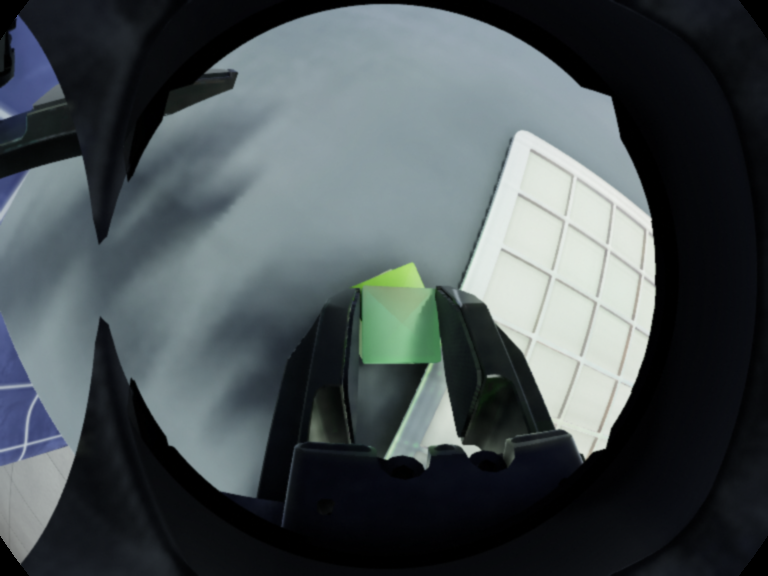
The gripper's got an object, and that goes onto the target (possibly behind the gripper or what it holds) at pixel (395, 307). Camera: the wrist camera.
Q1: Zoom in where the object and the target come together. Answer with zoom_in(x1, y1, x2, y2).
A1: zoom_in(300, 200, 530, 430)
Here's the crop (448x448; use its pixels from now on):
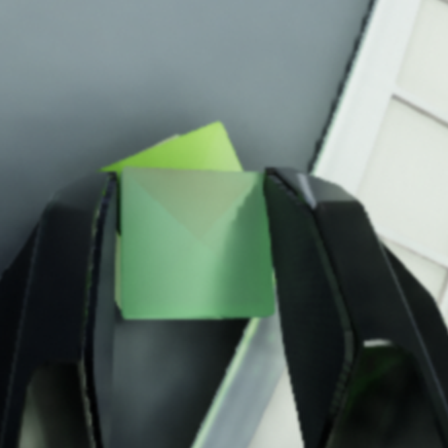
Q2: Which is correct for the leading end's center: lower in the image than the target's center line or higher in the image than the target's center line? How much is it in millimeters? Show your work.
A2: Leading end at (194, 245), target at (185, 209)
Gap along the axis ≈ 5.2 mm
Pushed straight on, it lands at (191, 246)
Its miss has a component of 36.3 px toward the bottom of the picture
Scale that way ≈ 5.33 px/mm
Offset = 36.3 / 5.33 = 6.8 mm
So: 6.8 mm lower
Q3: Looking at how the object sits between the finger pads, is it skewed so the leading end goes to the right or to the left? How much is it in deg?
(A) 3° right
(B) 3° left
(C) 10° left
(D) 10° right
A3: C
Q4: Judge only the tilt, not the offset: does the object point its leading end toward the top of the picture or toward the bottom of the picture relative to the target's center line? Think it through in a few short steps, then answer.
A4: Leading end at (194, 245)
10 mm back along its center line: (209, 229)
If it were straight, that would be at (202, 242)
The difference has a component of 13.2 px toward the top of the picture
At about 6.13 px/mm, that's 13.2 / 6.13 = 2.2 mm
Its back end leans asin(2.2 / 10) = 13° that way, so its leading end points toward the bottom of the picture
So: Down
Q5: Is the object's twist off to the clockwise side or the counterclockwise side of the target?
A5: clockwise
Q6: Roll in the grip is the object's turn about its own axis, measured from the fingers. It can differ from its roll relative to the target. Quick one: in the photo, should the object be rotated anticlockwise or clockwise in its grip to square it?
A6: It should be rotated clockwise in its grip.
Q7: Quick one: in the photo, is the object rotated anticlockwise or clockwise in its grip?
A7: It's rotated anticlockwise in its grip.
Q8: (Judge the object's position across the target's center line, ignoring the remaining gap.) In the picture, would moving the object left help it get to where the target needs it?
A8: Yes
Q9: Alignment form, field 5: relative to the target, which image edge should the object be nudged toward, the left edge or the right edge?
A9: Left edge
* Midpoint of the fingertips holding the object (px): (193, 185)
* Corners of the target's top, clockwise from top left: (91, 171), (221, 118), (277, 246), (147, 304)
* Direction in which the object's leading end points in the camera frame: [-0.20, 0.36, 0.91]
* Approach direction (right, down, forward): [-0.07, 0.15, 0.99]
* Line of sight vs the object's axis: 20°
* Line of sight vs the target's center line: 8°
